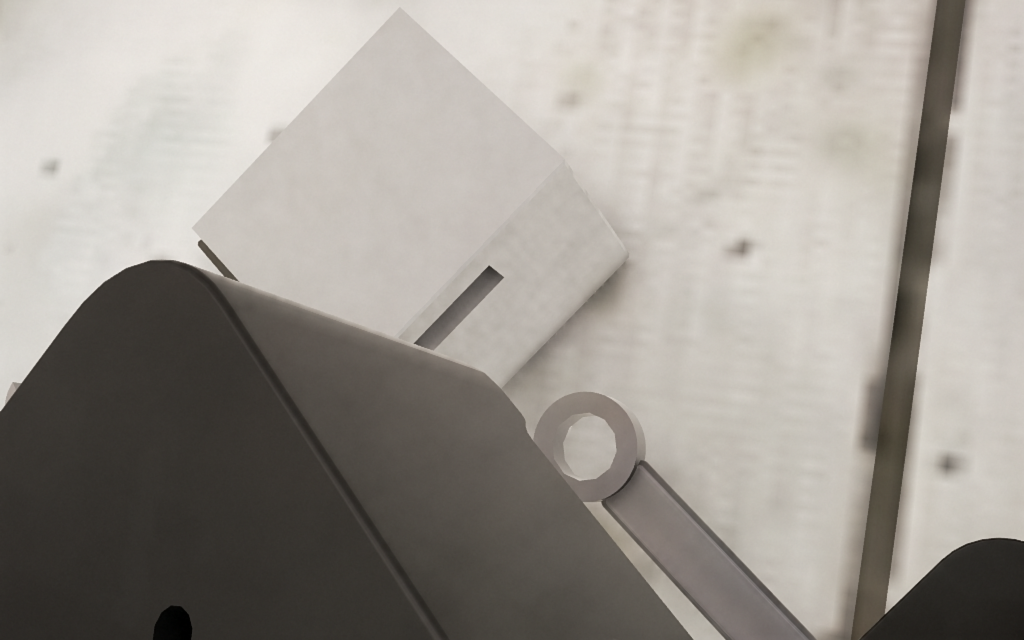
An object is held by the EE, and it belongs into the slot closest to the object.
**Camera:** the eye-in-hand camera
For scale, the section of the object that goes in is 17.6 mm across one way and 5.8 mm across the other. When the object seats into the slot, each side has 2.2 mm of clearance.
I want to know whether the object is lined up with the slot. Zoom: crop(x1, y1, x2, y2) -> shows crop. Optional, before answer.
crop(300, 30, 910, 640)
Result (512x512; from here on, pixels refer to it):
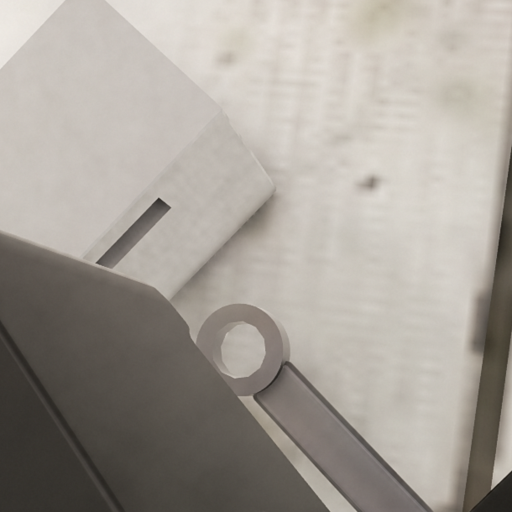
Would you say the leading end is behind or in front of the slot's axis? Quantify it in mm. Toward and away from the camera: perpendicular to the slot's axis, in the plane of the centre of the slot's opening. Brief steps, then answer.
Leading end at (212, 318), slot at (129, 239)
Gap along the axis ≈ 26.7 mm
Pushed straight in, it lands at (124, 227)
Its miss has a component of 12.0 px toward the viewer
Scale that way ≈ 1.66 px/mm
Offset = 12.0 / 1.66 = 7.2 mm
So: In front, 7.2 mm
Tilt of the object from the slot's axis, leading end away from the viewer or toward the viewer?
Away
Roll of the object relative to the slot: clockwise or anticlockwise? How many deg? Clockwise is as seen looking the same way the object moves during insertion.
Anticlockwise, 5 degrees
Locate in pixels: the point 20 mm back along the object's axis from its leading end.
(283, 391)
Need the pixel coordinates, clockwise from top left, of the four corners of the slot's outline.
(158, 197), (171, 207), (101, 279), (85, 272)
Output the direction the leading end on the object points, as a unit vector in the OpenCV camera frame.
[-0.66, -0.67, 0.35]
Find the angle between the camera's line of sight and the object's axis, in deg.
74 degrees
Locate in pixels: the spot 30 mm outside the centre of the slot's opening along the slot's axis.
(226, 338)
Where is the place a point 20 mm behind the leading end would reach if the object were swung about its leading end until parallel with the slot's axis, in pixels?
(284, 391)
